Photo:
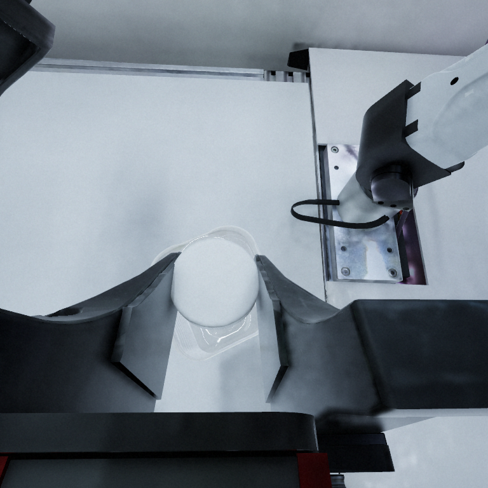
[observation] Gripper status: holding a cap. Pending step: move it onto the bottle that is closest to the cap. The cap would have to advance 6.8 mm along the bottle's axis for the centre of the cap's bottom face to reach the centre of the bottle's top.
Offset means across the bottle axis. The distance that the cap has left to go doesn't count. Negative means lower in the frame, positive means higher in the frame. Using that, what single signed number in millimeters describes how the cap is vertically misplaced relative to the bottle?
-11 mm

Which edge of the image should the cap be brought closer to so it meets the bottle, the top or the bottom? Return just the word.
top
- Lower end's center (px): x=216, y=286
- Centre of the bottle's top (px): x=210, y=267
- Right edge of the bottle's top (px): x=245, y=267
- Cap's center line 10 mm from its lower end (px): x=214, y=281
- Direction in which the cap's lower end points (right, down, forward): [-0.04, 0.34, 0.94]
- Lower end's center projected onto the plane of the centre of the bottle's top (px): x=216, y=288
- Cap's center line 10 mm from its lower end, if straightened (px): x=214, y=281
